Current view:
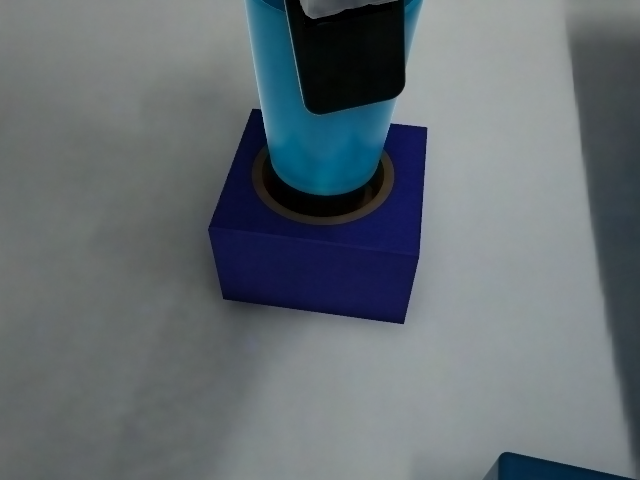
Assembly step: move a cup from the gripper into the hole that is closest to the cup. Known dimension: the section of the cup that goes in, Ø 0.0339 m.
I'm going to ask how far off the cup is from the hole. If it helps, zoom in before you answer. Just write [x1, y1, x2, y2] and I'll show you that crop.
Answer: [190, 30, 430, 270]
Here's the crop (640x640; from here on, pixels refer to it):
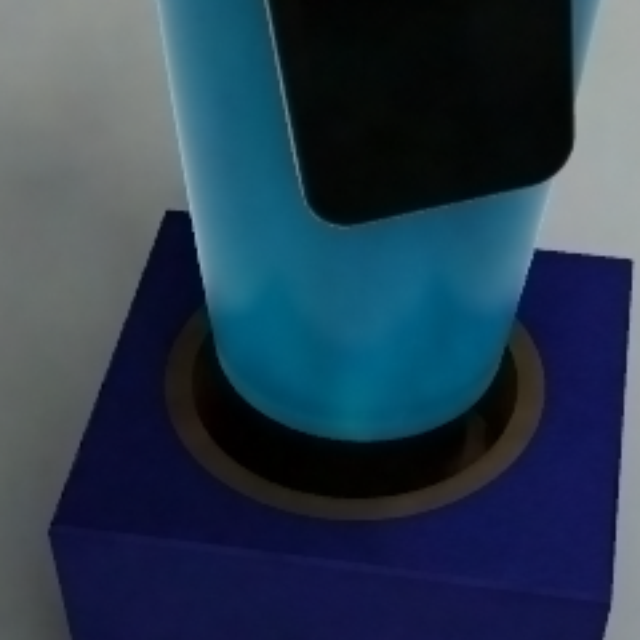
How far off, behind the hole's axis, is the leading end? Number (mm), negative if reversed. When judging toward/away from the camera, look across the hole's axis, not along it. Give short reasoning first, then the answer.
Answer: Leading end at x=358, y=345, hole at x=354, y=376
Gap along the axis ≈ 0.8 mm
Pushed straight in, it lands at x=358, y=350
Its miss has a component of 25.6 px away from the viewer
Scale that way ≈ 6.45 px/mm
Offset = 25.6 / 6.45 = 4.0 mm
Answer: 4.0
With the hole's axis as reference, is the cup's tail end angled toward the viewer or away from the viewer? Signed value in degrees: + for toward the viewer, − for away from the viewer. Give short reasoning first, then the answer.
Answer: If it were straight, the cup would be seen about 47° from end-on
It's seen about 48° from end-on
Its tail end leans 48 - 47 = 1° away from the viewer, so its leading end points toward the viewer
Answer: -1
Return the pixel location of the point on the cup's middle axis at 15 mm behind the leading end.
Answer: x=364, y=233
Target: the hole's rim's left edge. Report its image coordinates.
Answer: x=191, y=373
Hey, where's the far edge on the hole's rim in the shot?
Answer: x=356, y=269
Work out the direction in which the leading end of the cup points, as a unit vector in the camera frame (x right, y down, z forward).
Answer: [-0.03, 0.65, 0.76]
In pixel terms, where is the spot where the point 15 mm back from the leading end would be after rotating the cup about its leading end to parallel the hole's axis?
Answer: x=360, y=235
